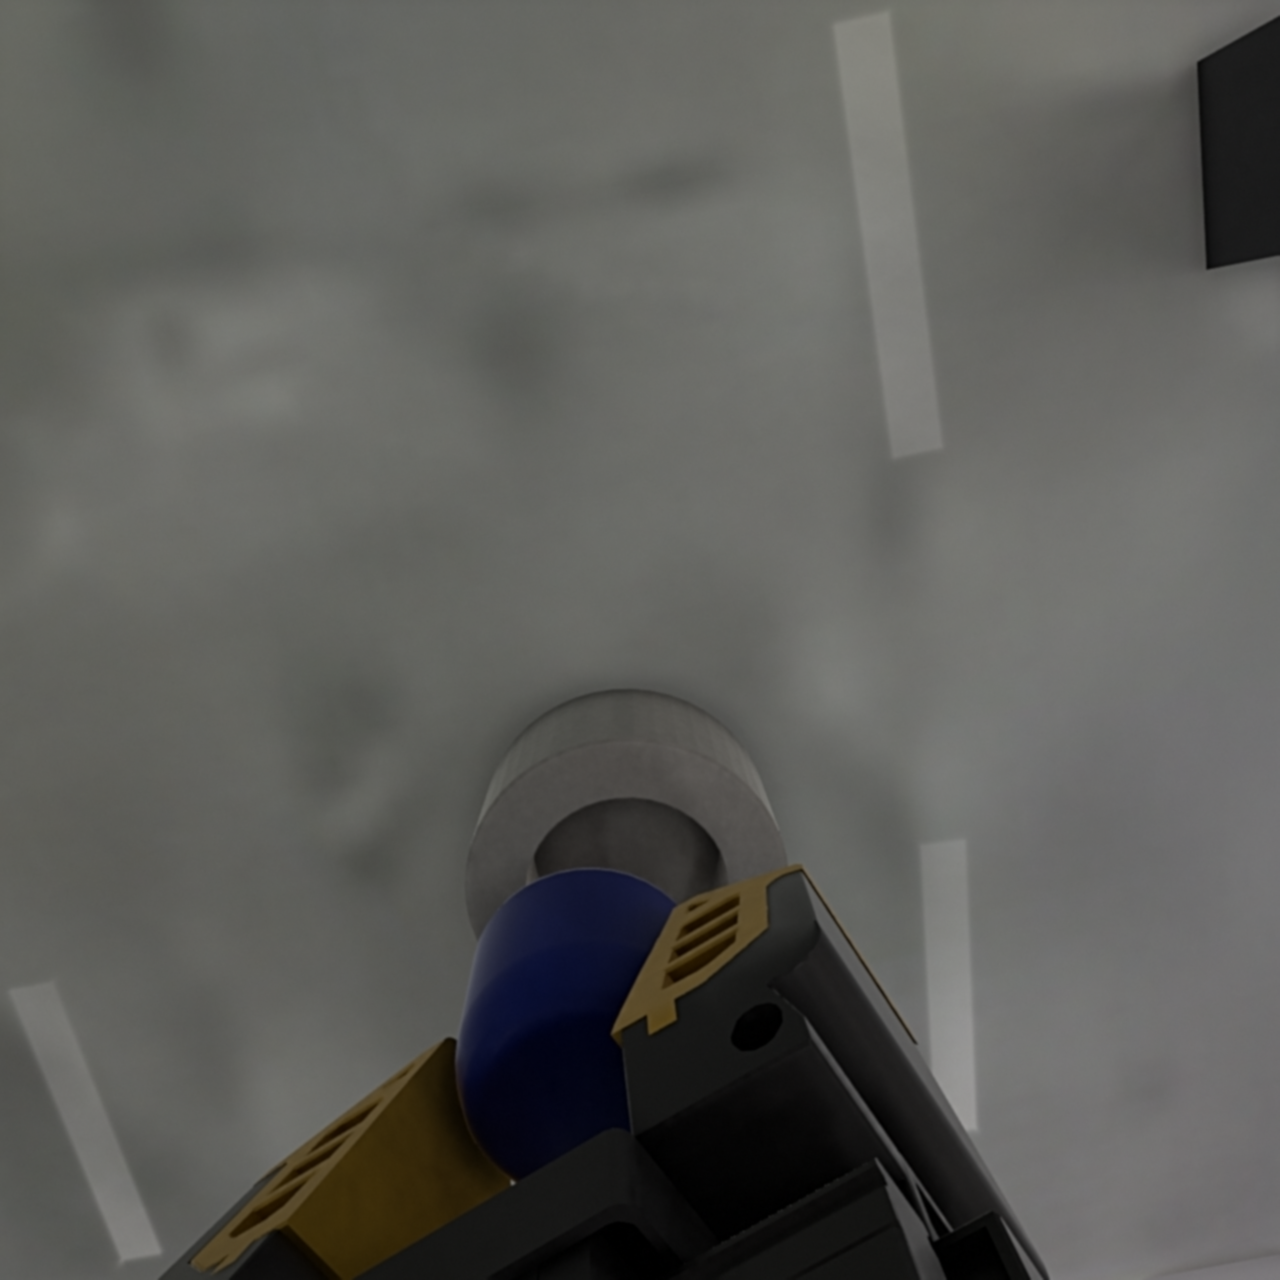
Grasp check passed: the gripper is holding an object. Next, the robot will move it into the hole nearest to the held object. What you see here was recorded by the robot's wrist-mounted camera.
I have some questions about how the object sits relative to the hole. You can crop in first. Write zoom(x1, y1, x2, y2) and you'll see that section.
zoom(340, 660, 910, 1230)
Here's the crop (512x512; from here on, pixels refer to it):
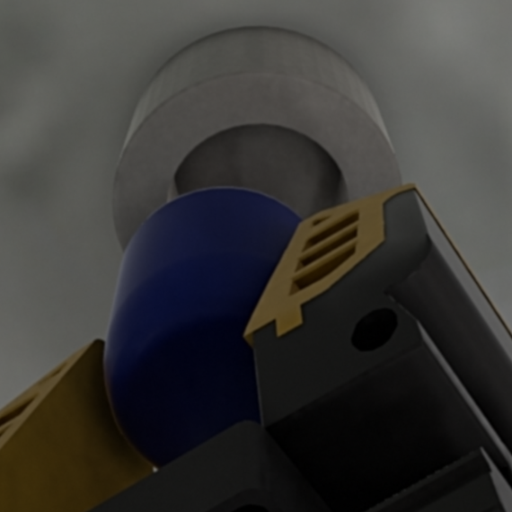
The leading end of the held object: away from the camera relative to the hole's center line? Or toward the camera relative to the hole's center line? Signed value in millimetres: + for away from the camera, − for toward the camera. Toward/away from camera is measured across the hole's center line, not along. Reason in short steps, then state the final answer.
Leading end at (223, 274), hole at (258, 207)
Gap along the axis ≈ 26.0 mm
Pushed straight in, it lands at (226, 212)
Its miss has a component of 5.1 px away from the camera
Scale that way ≈ 3.67 px/mm
Offset = 5.1 / 3.67 = 1.4 mm
=> 1.4
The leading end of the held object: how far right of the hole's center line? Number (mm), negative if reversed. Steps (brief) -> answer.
Leading end at (223, 274), hole at (258, 207)
Gap along the axis ≈ 26.0 mm
Pushed straight in, it lands at (226, 212)
Its miss has a component of 31.4 px left
Scale that way ≈ 4.09 px/mm
Offset = 31.4 / 4.09 = 7.7 mm
=> -7.7
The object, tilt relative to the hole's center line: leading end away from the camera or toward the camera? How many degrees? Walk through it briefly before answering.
Leading end at (223, 274)
30 mm back along its center line: (223, 370)
If it were straight, that would be at (218, 371)
The difference has a component of 0.6 px toward the camera
At about 4.69 px/mm, that's 0.6 / 4.69 = 0.1 mm
Its back end leans asin(0.1 / 30) = 0° that way
=> 0°
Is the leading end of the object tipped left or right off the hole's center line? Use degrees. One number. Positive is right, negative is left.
-2
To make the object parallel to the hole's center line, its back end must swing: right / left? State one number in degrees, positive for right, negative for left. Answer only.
-2
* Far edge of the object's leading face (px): (222, 360)
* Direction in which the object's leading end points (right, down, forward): [-0.05, -0.25, 0.97]
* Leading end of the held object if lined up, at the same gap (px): (259, 269)
